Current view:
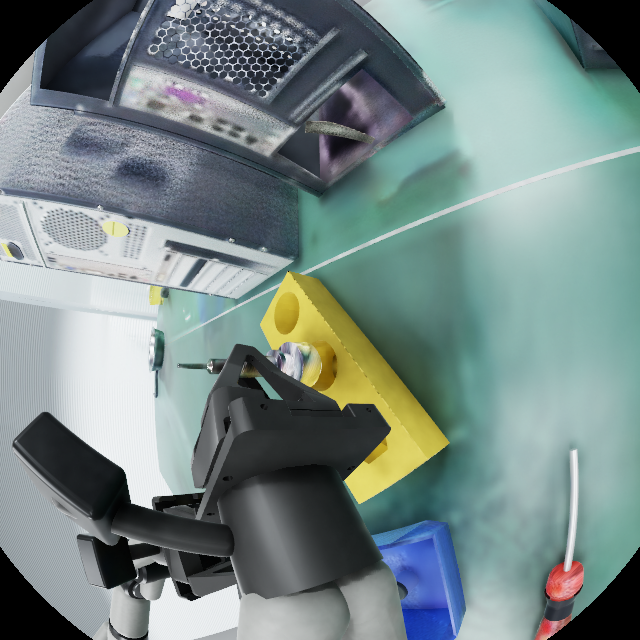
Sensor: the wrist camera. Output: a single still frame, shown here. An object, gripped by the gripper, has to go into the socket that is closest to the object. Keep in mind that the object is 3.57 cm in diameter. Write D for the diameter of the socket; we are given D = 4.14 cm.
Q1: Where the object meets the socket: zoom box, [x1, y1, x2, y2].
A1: [120, 220, 380, 480]
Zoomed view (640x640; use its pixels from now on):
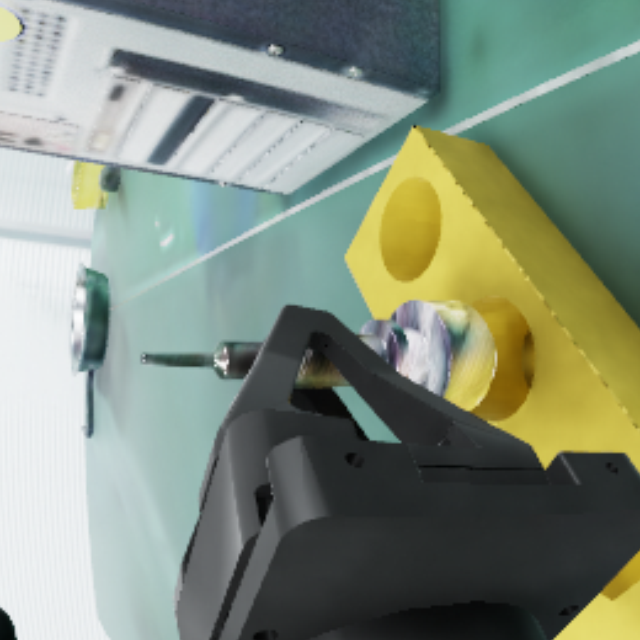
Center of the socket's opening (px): [489, 359]
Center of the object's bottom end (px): [470, 356]
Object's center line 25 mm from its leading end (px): [408, 358]
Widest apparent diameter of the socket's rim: 127 px
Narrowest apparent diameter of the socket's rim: 86 px
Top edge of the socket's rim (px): [489, 295]
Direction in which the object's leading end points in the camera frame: [0.72, 0.09, 0.69]
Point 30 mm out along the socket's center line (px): [414, 359]
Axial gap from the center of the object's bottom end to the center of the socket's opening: 5.0 mm
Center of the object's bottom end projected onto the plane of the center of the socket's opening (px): [481, 356]

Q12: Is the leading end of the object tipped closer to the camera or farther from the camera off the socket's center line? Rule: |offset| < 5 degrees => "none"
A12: none

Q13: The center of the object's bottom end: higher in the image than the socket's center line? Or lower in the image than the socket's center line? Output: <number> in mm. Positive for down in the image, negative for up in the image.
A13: -0.8

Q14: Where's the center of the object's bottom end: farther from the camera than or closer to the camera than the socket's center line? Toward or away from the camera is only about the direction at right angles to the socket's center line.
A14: Farther

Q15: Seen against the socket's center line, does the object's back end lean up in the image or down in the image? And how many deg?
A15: 1.5 degrees down
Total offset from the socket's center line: 4.0 mm
